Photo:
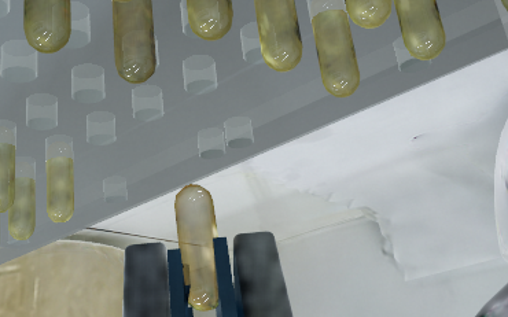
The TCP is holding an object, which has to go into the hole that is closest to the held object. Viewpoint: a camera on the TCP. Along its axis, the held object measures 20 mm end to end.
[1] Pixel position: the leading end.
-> (191, 185)
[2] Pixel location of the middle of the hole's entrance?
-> (201, 29)
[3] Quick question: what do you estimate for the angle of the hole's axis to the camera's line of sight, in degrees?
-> 59
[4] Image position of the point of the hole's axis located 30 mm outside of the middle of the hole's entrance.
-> (220, 200)
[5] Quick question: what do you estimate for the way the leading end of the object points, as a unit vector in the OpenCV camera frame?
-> [-0.13, -0.85, 0.50]
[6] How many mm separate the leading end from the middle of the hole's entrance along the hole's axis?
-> 26.3 mm
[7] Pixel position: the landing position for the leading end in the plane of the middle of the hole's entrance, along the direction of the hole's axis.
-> (178, 40)
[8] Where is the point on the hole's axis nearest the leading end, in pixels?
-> (217, 176)
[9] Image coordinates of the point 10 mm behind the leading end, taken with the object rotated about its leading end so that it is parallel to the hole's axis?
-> (197, 249)
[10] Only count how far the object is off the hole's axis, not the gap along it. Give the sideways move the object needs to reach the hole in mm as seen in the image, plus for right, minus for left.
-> +4.2 mm
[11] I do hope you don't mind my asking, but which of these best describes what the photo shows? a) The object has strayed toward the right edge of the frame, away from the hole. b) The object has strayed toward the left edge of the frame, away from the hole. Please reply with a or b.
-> b
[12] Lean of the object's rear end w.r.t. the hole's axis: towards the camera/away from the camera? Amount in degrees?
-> 5° towards
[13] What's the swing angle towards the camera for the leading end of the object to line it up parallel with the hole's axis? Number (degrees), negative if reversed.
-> 5
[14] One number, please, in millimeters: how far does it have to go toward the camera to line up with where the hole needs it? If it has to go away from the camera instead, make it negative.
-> +2.9 mm
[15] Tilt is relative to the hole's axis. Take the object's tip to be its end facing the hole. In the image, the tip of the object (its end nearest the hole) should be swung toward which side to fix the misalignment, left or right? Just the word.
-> right
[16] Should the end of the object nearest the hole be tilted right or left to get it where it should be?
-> right
